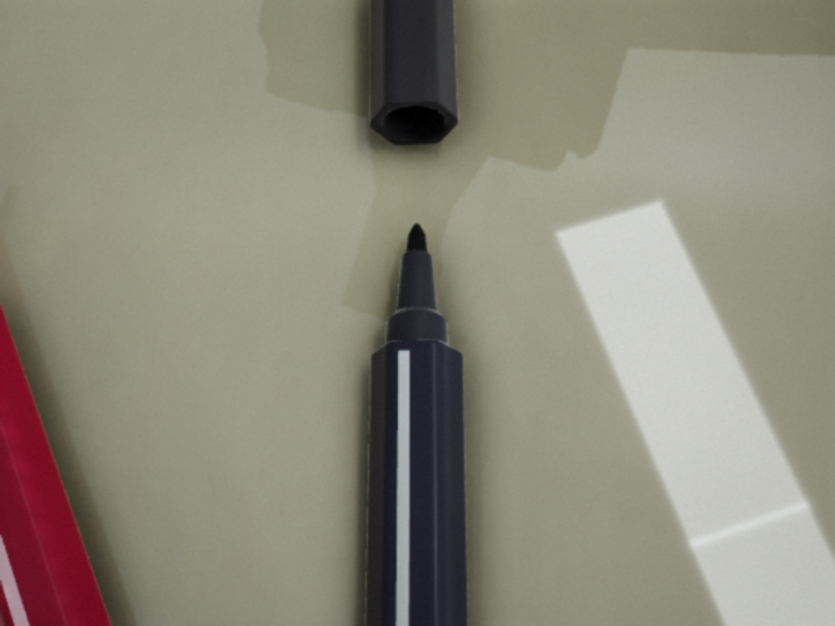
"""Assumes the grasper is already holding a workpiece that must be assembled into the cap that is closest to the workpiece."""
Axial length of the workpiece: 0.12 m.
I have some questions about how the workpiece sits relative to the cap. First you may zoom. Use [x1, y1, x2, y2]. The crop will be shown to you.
[190, 80, 630, 520]
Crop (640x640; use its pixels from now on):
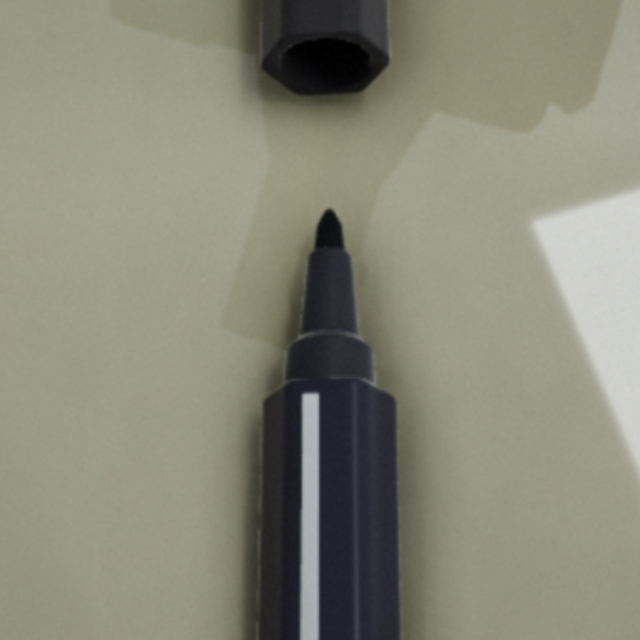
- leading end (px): [329, 208]
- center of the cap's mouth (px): [325, 65]
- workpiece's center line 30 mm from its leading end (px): [329, 545]
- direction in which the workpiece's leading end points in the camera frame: [0.00, -0.92, 0.38]
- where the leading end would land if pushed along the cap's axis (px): [326, 79]
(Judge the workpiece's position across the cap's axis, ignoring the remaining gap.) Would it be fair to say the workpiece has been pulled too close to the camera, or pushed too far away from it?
pushed
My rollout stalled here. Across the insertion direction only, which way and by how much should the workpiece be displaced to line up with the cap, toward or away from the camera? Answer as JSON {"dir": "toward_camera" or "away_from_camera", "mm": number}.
{"dir": "toward_camera", "mm": 2.4}
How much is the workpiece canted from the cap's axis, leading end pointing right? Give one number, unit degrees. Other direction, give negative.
1
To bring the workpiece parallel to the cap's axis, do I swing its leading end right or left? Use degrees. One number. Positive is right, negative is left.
-1
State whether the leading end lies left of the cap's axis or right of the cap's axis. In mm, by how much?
right, 0.1 mm
